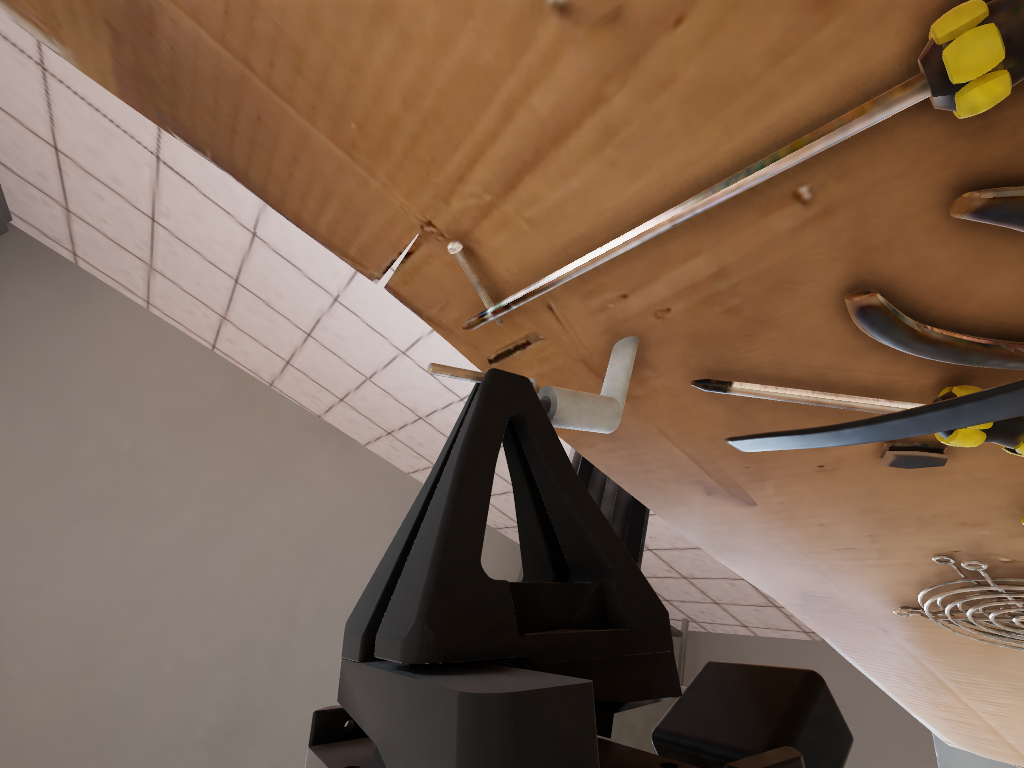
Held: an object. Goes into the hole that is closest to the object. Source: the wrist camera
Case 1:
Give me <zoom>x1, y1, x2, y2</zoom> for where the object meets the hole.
<zoom>440, 320, 550, 430</zoom>
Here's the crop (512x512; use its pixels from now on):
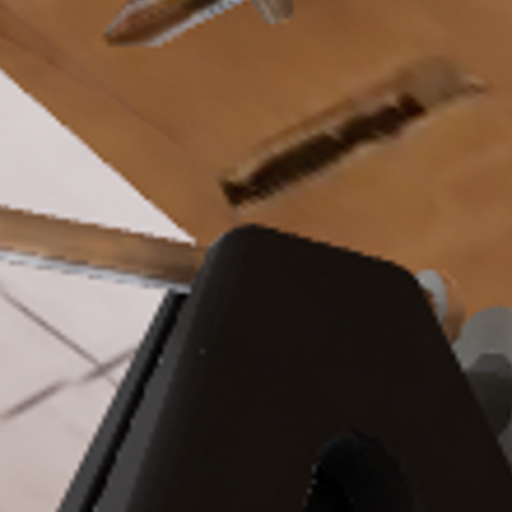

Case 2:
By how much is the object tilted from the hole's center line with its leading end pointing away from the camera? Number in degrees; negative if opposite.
-0.4

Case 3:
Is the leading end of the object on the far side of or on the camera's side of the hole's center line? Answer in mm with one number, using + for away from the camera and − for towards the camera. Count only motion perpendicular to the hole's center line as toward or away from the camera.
2.8

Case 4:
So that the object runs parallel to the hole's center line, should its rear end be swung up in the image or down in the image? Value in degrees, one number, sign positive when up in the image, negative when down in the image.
-0.2

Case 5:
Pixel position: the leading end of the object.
[454, 317]

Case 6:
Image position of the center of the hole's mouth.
[488, 397]

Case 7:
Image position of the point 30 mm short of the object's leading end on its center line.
[62, 247]

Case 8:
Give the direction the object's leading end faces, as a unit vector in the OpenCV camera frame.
[0.84, 0.15, 0.52]

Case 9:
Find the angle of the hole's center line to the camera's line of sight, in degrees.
53.8°

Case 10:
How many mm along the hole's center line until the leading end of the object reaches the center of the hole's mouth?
1.9 mm

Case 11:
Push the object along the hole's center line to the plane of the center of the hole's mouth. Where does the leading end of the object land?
[476, 321]

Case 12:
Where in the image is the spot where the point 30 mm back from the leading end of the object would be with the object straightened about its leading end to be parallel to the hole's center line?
[63, 248]
